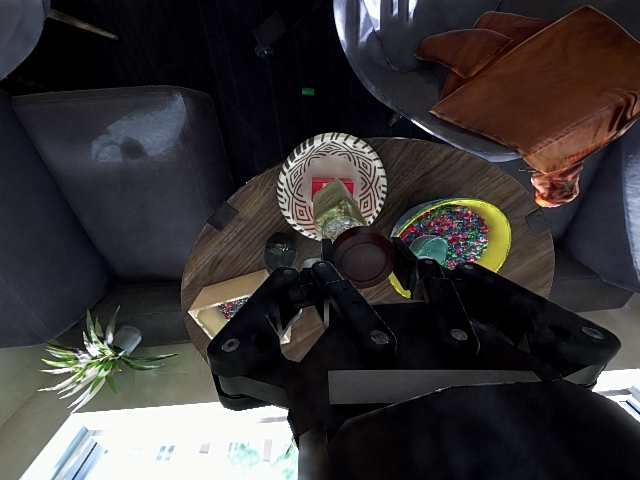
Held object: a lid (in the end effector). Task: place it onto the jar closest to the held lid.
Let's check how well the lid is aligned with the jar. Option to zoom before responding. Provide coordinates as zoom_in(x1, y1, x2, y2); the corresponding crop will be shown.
zoom_in(300, 180, 450, 330)
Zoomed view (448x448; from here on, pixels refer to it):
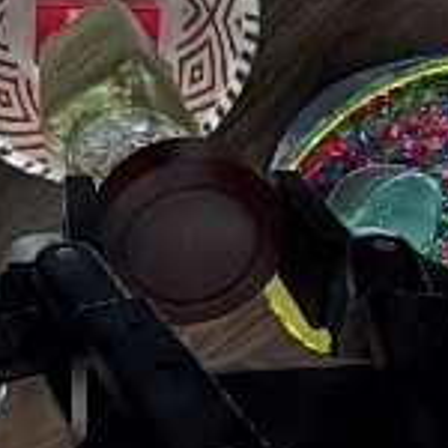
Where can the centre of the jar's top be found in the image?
(130,167)
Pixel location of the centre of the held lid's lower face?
(180,220)
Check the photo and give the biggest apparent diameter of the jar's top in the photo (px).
128
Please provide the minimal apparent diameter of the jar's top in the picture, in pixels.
111
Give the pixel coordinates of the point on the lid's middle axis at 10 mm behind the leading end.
(188,243)
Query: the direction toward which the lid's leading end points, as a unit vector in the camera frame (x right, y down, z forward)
[-0.03, -0.47, 0.88]
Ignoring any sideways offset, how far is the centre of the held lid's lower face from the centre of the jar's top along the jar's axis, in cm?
4.1 cm
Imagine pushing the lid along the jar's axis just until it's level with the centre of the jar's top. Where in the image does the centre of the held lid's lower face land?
(154,146)
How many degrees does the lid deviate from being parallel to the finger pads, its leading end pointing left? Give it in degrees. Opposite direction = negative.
0
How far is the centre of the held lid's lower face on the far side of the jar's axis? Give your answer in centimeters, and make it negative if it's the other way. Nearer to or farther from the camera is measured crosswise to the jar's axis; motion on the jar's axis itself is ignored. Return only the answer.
-0.4
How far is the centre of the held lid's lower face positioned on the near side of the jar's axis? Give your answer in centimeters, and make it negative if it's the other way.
0.4
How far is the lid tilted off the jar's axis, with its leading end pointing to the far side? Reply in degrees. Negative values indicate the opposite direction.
0
